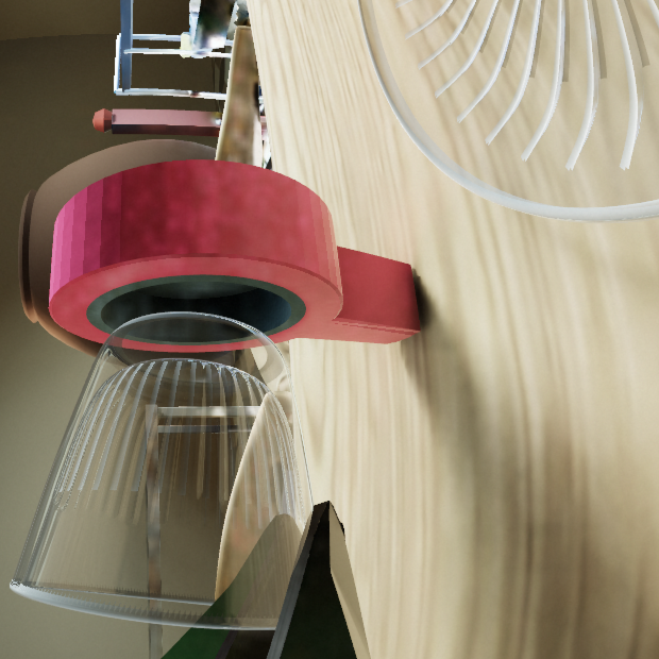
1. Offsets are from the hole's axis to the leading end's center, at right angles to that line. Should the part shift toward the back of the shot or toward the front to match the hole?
Toward the back

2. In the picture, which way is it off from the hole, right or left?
left

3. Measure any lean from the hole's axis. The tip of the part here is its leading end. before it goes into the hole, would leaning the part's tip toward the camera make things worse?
no

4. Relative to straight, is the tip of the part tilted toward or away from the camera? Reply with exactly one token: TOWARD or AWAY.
AWAY

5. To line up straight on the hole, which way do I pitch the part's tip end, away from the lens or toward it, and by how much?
Toward the lens, 11°

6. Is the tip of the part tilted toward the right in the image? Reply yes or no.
yes
